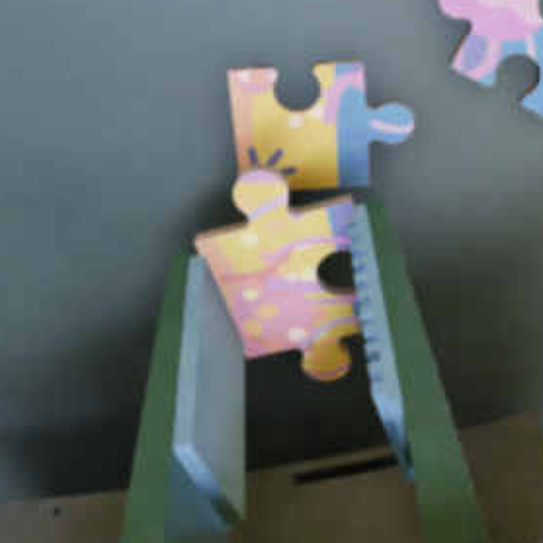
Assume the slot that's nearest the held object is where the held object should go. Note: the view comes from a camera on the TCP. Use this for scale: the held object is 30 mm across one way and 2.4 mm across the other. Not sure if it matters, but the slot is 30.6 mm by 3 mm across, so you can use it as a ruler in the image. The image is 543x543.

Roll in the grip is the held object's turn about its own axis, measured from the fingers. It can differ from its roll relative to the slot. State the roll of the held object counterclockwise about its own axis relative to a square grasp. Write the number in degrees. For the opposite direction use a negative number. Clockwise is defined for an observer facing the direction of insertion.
-1
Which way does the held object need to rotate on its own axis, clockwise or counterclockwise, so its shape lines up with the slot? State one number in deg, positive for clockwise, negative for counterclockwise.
0
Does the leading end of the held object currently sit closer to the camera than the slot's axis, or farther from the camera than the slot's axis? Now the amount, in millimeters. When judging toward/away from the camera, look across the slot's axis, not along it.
Farther, 9.6 mm
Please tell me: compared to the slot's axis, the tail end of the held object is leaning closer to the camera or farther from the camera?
Farther
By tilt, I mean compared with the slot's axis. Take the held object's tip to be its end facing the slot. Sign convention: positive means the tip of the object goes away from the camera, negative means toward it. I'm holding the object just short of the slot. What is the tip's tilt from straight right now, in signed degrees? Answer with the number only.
-13
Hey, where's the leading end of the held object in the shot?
[332, 376]
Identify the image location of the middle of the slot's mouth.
[359, 467]
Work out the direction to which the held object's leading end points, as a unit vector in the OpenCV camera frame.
[0.29, 0.86, 0.43]
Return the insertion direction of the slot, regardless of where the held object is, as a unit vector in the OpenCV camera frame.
[0.26, 0.74, 0.62]
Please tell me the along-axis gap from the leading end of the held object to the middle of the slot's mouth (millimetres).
23.4 mm
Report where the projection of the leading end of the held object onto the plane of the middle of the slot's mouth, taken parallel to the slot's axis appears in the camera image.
[357, 429]
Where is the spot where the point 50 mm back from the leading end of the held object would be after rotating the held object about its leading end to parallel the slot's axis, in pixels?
[259, 212]
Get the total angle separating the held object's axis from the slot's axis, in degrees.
13 deg
